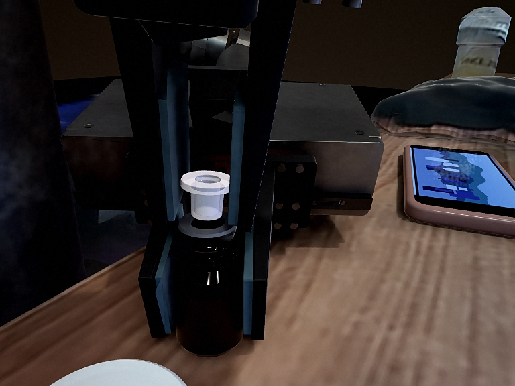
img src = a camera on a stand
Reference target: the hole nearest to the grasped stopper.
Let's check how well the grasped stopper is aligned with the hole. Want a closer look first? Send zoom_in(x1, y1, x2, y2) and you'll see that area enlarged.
zoom_in(150, 170, 250, 270)
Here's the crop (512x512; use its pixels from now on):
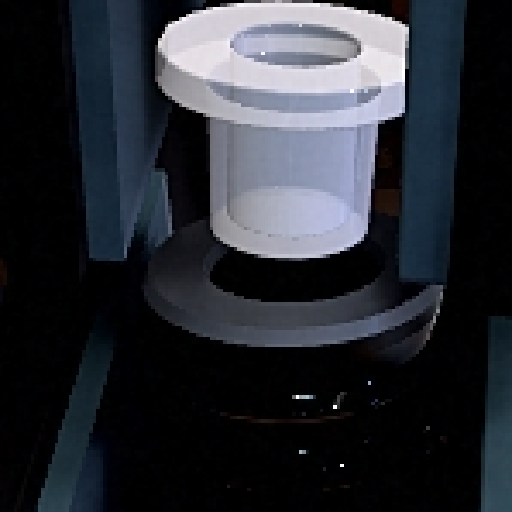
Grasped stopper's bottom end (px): (289, 226)
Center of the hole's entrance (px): (295, 261)
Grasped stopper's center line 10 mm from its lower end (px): (294, 80)
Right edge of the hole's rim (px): (382, 258)
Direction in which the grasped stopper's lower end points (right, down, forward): [-0.08, 0.93, 0.36]
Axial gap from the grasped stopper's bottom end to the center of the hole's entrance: 2 mm
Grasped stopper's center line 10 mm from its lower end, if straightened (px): (285, 80)
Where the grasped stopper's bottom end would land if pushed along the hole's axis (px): (289, 249)
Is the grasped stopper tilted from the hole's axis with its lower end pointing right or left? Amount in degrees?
3.4° left
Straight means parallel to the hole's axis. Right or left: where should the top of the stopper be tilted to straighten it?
left
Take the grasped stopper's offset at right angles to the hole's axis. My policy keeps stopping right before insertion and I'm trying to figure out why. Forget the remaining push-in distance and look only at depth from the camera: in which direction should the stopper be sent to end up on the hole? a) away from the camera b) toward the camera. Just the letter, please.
b
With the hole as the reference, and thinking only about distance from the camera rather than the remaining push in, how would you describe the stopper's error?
Further from the camera than the target
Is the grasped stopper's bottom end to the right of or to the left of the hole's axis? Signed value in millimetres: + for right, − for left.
0
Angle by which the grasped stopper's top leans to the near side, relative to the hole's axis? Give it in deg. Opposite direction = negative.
-0.2
